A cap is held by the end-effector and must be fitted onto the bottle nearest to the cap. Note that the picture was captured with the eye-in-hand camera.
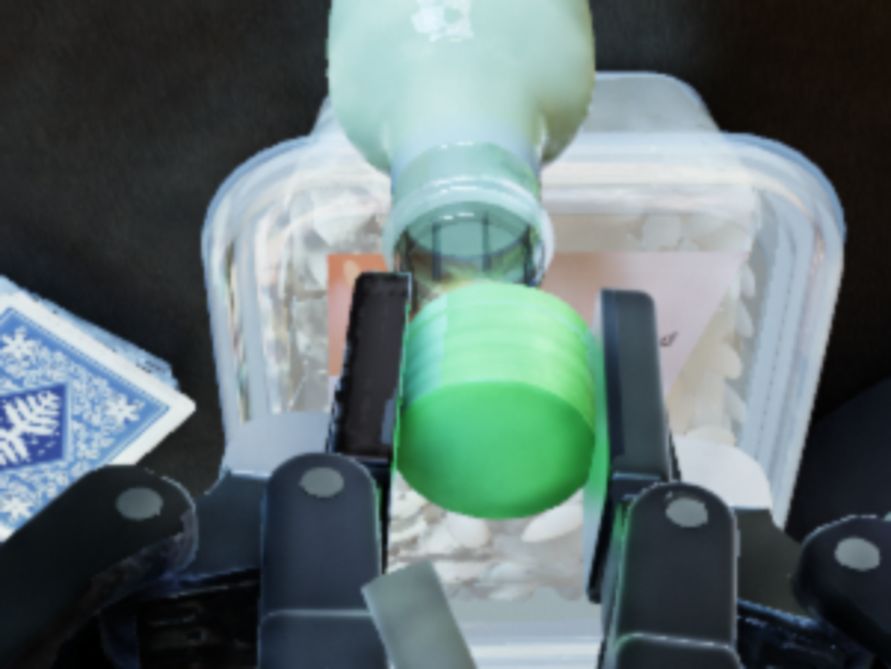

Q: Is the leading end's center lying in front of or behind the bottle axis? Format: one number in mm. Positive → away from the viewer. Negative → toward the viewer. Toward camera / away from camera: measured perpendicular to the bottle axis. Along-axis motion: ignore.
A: -6.5

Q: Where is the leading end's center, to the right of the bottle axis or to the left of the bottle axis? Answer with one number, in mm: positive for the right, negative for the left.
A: 3.6

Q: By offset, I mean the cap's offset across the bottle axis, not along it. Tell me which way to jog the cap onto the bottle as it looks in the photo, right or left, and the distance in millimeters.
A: Left, 3.6 millimeters

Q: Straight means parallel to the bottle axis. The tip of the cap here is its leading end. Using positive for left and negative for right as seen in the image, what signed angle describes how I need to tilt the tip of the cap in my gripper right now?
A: 4°

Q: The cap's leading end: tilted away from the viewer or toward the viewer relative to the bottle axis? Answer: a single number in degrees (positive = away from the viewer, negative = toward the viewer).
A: 0

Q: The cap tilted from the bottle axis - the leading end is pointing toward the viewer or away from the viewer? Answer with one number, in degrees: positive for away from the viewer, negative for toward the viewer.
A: 0

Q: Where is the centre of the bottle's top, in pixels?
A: (471, 325)

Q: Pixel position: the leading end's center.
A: (499, 356)

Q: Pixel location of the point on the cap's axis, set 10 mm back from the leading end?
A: (496, 410)

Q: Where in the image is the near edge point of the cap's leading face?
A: (496, 281)

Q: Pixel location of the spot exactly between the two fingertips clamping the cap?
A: (498, 342)

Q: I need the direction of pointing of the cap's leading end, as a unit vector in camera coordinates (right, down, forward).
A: [0.06, -0.58, 0.81]

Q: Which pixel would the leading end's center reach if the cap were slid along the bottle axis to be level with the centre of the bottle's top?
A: (495, 289)

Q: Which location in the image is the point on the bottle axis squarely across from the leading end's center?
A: (474, 393)

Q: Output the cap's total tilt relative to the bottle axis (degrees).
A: 4
